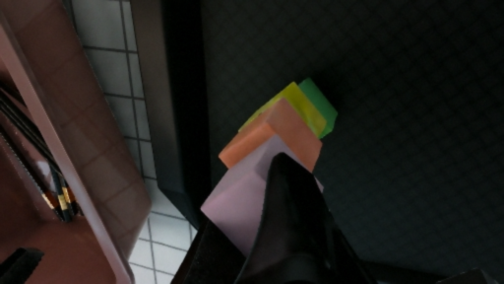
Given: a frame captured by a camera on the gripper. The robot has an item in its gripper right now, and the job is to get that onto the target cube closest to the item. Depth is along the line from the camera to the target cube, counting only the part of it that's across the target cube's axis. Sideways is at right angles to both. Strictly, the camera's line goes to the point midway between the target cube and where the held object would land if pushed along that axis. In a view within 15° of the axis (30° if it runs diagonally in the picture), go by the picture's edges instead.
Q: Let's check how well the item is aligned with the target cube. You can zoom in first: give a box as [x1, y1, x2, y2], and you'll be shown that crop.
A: [170, 50, 370, 250]
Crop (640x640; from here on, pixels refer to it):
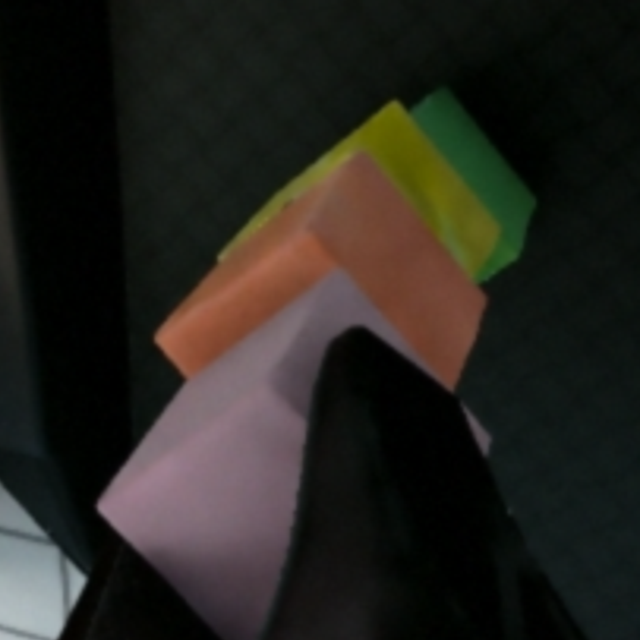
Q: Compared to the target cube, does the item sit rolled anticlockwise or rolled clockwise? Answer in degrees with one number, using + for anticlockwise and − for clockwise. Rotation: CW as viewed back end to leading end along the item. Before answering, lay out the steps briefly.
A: Across its leading end, its midline runs from x=258, y=326 to x=406, y=489
Matched to the target cube, that would run from x=259, y=325 to x=405, y=490
So it's rolled about 1° anticlockwise
Answer: +1
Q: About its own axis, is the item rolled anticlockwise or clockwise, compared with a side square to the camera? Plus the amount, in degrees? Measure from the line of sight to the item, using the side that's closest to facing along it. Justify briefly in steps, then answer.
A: Across its leading end, its midline runs from x=258, y=326 to x=406, y=489
Square to the camera, that would run from x=232, y=358 to x=435, y=460
So it's rolled about 25° clockwise
Answer: 25° clockwise
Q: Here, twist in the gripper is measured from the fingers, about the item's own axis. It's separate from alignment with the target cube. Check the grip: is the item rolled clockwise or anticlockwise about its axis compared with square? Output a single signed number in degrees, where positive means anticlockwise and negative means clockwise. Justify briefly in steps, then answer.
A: Across its leading end, its midline runs from x=258, y=326 to x=406, y=489
Square in the fingers, that would run from x=258, y=326 to x=406, y=490
So it's rolled about 0°
Answer: 0
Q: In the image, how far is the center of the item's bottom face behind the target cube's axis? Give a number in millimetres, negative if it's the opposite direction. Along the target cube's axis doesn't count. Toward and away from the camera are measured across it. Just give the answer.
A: +1.2
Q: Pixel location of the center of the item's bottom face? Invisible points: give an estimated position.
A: x=333, y=409
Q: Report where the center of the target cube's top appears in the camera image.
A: x=296, y=369
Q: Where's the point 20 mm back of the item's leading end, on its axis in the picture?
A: x=296, y=483
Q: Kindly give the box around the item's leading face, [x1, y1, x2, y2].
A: [183, 263, 494, 537]
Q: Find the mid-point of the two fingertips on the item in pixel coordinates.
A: x=288, y=431
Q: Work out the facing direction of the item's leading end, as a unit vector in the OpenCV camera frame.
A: [0.30, -0.42, 0.86]
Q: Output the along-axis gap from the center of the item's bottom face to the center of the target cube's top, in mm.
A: 2.6
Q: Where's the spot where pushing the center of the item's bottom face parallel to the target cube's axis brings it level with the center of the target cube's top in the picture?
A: x=337, y=400
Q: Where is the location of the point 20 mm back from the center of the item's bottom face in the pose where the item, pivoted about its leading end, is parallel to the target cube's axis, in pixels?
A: x=294, y=481
